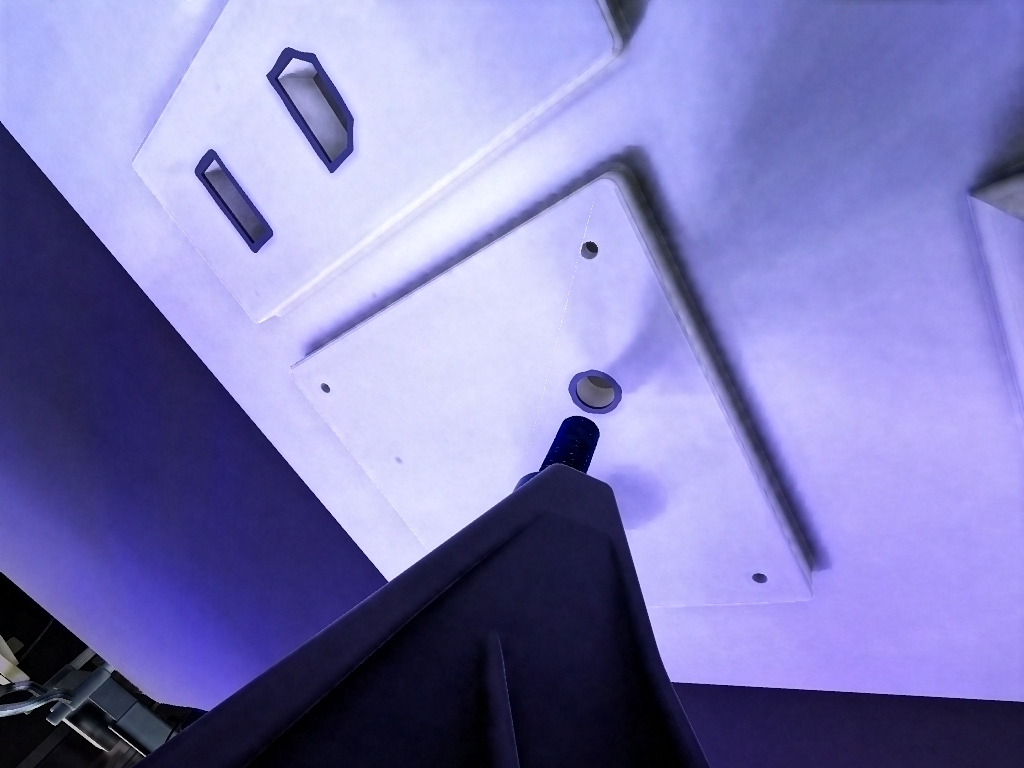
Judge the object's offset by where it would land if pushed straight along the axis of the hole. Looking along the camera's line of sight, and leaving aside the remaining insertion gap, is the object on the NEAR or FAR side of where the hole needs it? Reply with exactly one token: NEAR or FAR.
FAR
